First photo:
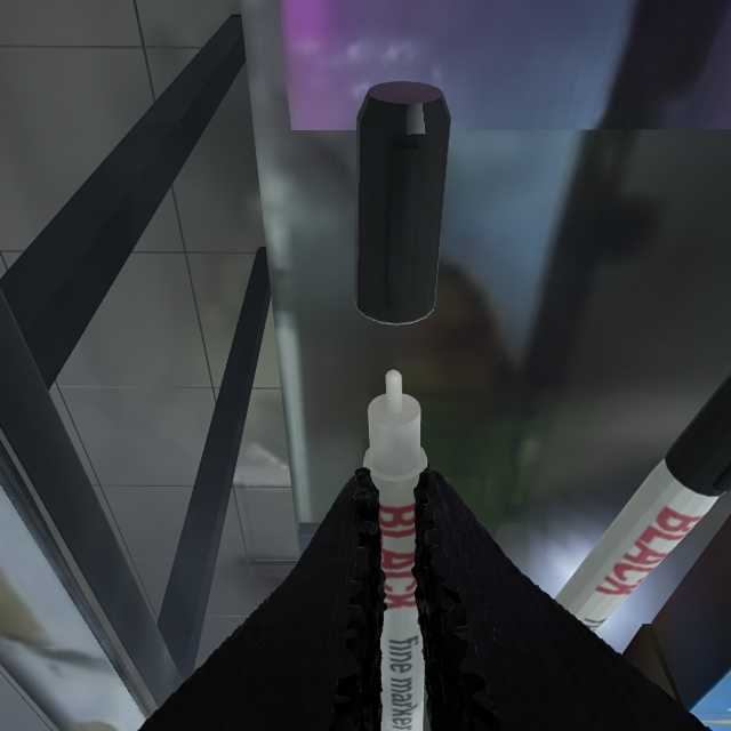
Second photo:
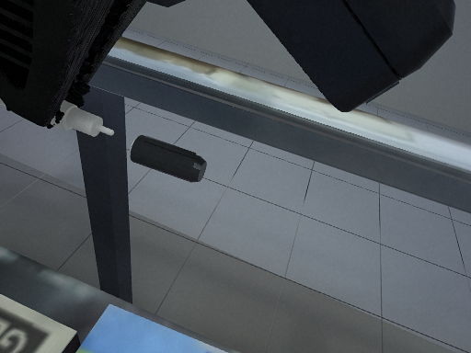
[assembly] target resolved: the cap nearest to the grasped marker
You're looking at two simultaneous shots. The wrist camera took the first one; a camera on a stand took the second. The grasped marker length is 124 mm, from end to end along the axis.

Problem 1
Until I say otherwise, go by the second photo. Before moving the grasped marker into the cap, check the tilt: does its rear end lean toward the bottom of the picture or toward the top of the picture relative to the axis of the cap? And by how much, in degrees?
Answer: 2° up

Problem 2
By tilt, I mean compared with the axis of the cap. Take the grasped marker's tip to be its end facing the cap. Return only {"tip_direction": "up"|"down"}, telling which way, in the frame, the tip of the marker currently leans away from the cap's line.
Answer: {"tip_direction": "down"}

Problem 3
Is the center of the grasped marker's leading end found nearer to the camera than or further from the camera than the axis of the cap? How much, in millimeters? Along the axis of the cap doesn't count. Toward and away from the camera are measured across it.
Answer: 2 mm nearer

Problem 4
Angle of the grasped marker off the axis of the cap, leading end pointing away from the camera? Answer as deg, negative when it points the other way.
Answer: 6

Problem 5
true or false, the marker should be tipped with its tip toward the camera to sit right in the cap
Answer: true

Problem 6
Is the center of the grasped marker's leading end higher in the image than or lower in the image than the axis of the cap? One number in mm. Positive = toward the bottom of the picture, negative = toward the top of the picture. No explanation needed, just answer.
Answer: -2
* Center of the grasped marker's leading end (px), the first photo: (393,371)
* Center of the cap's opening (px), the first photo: (394,302)
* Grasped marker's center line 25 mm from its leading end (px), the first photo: (396,498)
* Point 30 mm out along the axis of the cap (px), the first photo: (387,456)
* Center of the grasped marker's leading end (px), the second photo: (113,133)
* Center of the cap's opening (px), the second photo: (137,148)
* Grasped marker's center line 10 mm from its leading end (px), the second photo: (88,123)
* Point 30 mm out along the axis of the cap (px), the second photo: (65,122)
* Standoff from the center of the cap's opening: 9 mm
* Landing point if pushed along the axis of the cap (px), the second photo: (136,141)
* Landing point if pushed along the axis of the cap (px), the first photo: (396,315)
